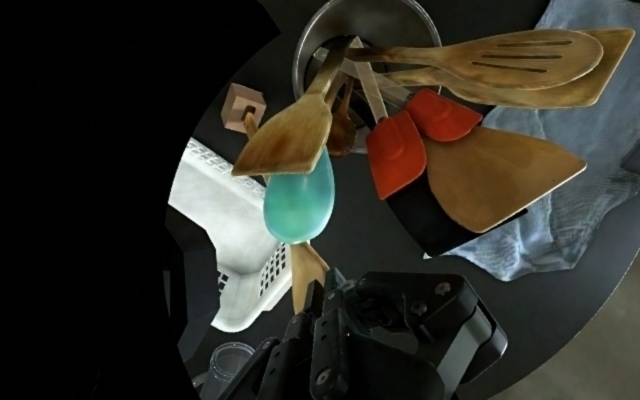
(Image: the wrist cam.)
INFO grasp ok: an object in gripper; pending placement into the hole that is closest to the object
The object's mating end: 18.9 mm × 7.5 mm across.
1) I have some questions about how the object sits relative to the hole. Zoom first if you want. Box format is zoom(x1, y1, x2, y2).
zoom(210, 70, 310, 170)
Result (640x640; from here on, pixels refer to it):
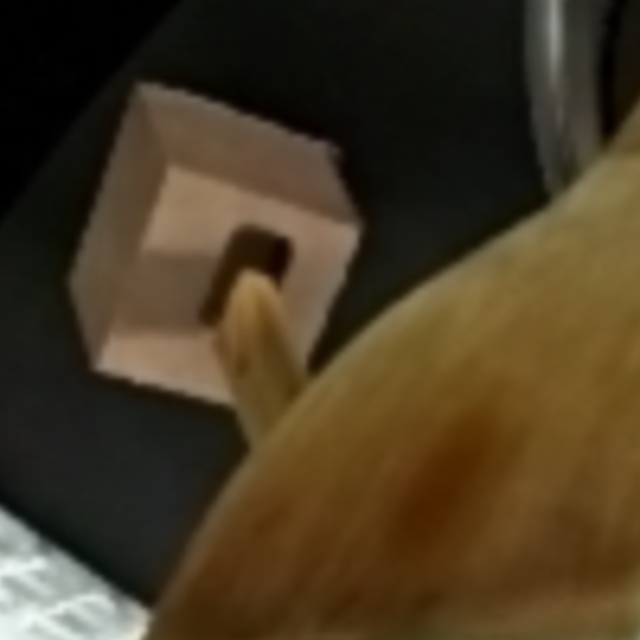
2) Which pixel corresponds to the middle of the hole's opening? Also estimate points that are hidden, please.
(246, 283)
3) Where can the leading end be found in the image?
(240, 310)
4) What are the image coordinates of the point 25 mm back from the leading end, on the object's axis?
(266, 380)
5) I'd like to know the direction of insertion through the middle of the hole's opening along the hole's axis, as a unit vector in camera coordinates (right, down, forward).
[-0.36, -0.68, 0.64]
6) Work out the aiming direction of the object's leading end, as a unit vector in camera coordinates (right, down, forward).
[-0.35, -0.70, 0.62]
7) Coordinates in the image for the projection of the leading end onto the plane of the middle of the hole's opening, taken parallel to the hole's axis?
(235, 299)
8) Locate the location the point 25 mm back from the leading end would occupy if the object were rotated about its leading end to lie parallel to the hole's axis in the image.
(266, 377)
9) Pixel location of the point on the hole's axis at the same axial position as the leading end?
(250, 294)
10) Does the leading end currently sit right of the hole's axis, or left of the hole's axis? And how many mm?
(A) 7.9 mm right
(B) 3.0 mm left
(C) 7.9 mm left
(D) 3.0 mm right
B
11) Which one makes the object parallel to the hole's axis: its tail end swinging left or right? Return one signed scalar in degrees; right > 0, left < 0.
0.5
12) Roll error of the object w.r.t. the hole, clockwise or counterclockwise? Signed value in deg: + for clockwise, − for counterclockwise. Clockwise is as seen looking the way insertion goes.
-0.8
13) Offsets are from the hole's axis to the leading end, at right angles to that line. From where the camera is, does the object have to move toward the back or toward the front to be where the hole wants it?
front
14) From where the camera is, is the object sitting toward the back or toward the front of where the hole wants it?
back
